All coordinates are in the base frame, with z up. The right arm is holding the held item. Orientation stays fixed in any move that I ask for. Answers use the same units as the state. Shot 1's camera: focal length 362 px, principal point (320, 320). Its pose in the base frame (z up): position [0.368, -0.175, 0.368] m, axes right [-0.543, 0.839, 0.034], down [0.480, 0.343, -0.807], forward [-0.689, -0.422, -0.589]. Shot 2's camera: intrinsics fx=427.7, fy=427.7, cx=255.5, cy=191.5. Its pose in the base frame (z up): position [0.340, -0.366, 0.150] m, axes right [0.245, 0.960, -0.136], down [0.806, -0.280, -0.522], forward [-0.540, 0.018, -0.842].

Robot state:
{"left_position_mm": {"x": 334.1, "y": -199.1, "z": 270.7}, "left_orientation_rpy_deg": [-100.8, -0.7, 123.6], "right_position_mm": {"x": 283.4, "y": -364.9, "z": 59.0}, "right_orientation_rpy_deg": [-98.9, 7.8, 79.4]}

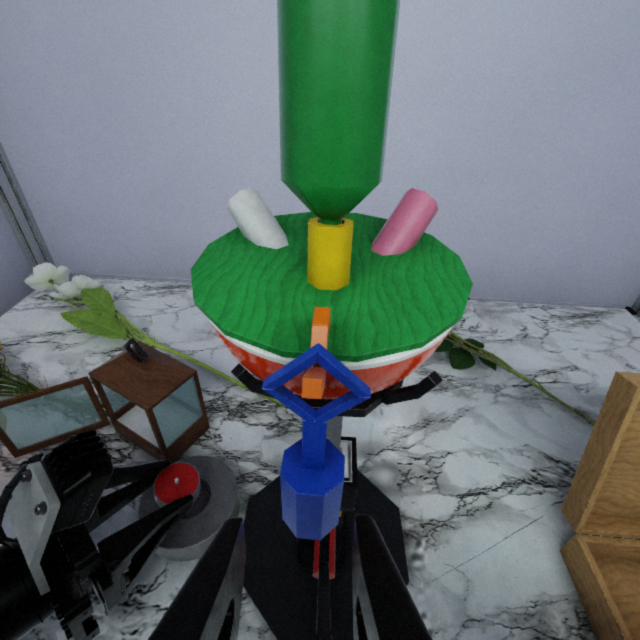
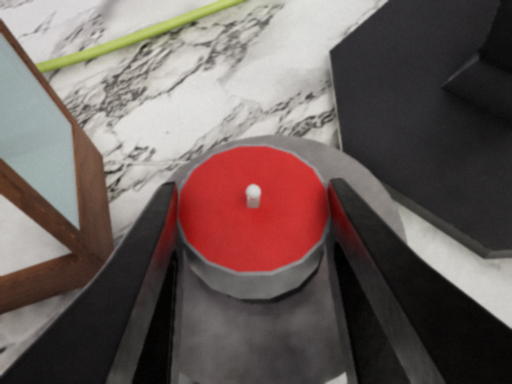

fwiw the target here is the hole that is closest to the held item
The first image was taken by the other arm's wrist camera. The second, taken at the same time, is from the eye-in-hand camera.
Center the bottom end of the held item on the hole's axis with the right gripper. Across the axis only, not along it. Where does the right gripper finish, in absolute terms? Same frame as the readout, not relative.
{"x": 276.9, "y": -363.6, "z": 59.0}
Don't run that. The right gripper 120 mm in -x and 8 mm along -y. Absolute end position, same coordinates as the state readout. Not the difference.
{"x": 163.4, "y": -372.9, "z": 59.0}
